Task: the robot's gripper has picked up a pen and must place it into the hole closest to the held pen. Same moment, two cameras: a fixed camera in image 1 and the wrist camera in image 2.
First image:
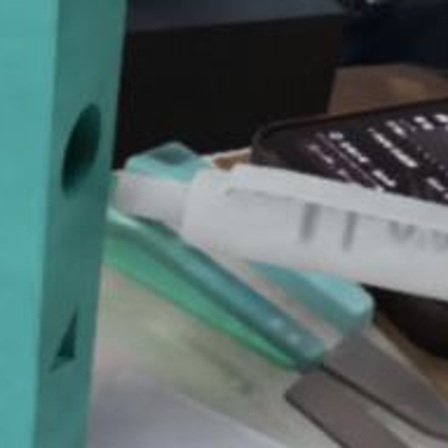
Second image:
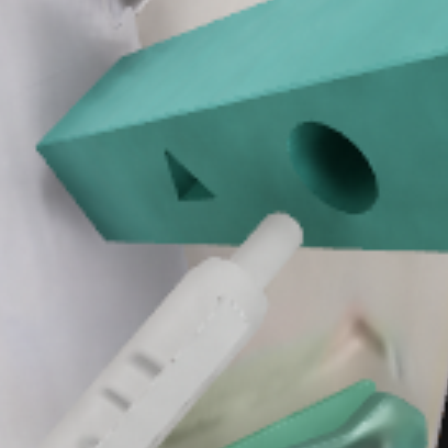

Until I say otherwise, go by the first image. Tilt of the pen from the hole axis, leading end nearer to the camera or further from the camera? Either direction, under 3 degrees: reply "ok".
ok

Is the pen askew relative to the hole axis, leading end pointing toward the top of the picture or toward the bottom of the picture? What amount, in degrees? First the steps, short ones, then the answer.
Leading end at (119, 191)
30 mm back along its center line: (358, 241)
If it were straight, that would be at (355, 255)
The difference has a component of 13.9 px toward the top of the picture
At about 8.13 px/mm, that's 13.9 / 8.13 = 1.7 mm
Its tail end leans asin(1.7 / 30) = 3° that way, so its leading end points toward the bottom of the picture
Answer: 3 degrees down

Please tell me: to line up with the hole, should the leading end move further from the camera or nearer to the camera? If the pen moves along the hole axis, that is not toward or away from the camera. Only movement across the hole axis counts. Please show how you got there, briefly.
The first image: leading end at (119, 191), hole at (82, 151)
The second image: leading end at (287, 225), hole at (331, 169)
Let g be the gap along the axis, d the offset away from the first image's camera, and s the offset downward in the first image
s ≈ 3.4 mm
In the first image it looks 5.4 mm out along the axis: 0.96 g + 0.29 d = 5.4
In the second image it looks 0.9 mm across the axis (right is positive): 0.52 d - 0.86 s = 0.9
Solving: g = 3.4 mm, d = 7.4 mm
Answer: Nearer
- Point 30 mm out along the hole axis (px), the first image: (332, 219)
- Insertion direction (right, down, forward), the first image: [-0.96, -0.26, 0.00]
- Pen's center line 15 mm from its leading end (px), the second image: (202, 325)
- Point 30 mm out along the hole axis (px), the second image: (131, 375)
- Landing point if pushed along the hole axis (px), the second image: (309, 204)
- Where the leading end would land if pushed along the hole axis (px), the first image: (92, 183)

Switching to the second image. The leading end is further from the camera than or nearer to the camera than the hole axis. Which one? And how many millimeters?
8.0 mm further
